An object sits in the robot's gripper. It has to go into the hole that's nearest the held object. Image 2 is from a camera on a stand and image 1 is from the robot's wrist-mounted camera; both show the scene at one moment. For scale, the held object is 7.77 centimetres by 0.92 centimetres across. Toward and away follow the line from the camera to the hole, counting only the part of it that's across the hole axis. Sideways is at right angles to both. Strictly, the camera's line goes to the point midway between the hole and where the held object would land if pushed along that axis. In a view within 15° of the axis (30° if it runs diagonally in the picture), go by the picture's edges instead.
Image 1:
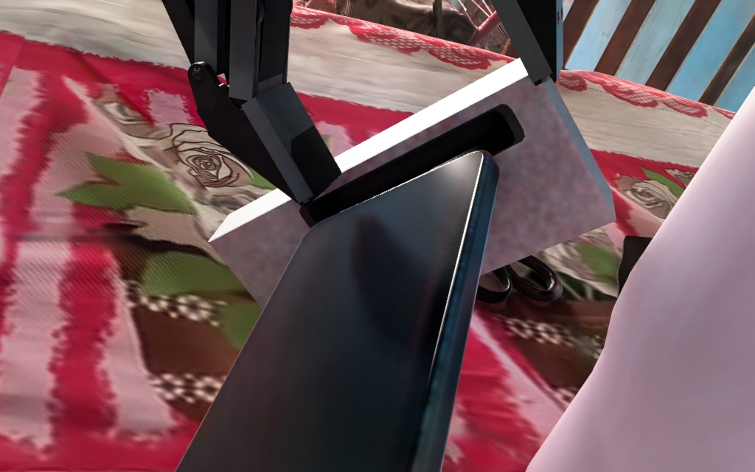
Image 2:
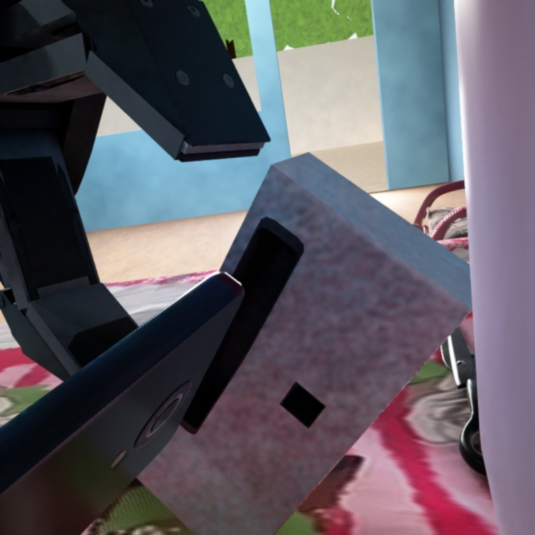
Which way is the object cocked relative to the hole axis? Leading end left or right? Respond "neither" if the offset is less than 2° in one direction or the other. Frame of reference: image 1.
neither

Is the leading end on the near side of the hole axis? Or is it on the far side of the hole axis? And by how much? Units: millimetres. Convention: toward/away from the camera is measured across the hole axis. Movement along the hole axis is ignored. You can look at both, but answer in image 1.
0.3 mm to the near side

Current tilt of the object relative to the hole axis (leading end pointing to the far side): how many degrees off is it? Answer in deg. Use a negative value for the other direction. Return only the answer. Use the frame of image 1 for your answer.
-5

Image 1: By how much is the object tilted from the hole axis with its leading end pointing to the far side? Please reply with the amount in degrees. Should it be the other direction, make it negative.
-5
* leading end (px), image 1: [398, 195]
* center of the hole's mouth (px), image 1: [405, 177]
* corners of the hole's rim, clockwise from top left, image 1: [304, 206], [498, 107], [519, 143], [326, 236]
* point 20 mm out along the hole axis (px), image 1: [395, 203]
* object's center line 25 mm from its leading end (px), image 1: [382, 237]
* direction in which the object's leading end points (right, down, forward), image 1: [0.24, -0.58, 0.78]
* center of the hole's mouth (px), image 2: [225, 340]
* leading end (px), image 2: [197, 361]
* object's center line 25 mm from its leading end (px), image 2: [140, 413]
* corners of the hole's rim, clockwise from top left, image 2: [260, 223], [303, 255], [198, 432], [167, 404]
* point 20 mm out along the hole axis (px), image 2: [186, 370]
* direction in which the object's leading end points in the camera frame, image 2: [0.49, -0.40, 0.77]
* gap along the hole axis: 14.7 mm
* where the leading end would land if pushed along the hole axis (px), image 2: [225, 339]
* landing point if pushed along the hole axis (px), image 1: [405, 176]
